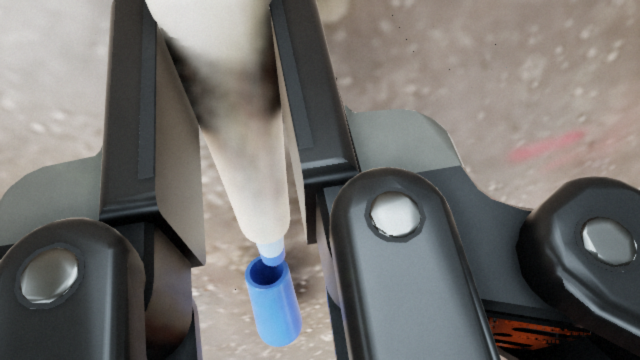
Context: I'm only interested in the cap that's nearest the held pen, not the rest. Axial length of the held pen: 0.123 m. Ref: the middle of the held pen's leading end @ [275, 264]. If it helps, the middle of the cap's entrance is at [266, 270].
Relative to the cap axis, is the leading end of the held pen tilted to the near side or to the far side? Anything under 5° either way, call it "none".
far side

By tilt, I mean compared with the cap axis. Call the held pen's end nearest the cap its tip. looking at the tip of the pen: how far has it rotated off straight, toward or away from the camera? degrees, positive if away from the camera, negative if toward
+13°
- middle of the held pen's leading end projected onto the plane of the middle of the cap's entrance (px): [276, 268]
